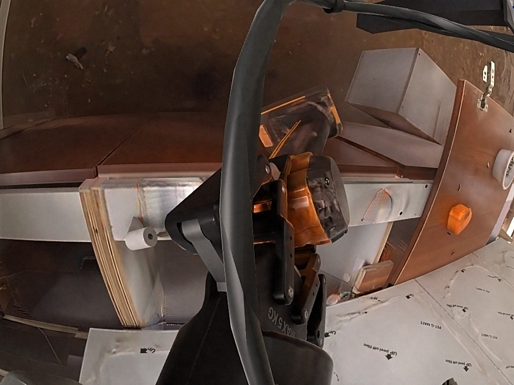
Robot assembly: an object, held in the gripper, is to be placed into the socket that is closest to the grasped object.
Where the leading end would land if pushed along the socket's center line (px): (155, 235)
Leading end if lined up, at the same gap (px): (152, 236)
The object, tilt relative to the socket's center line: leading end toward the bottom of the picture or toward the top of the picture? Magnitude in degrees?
1 deg up
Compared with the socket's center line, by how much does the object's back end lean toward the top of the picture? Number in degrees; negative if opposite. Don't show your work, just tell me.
-1
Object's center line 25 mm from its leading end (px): (171, 232)
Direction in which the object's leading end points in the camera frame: [-0.86, 0.25, 0.44]
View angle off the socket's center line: 44 deg
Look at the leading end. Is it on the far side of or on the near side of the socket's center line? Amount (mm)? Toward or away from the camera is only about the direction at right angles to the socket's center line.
8 mm to the far side
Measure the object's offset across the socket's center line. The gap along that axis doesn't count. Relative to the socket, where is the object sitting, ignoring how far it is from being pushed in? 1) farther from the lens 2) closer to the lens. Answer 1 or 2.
1
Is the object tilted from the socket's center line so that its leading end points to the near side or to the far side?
Far side
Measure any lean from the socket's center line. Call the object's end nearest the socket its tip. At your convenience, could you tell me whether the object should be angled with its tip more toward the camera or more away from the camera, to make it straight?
Toward
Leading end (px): (157, 235)
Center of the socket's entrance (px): (150, 236)
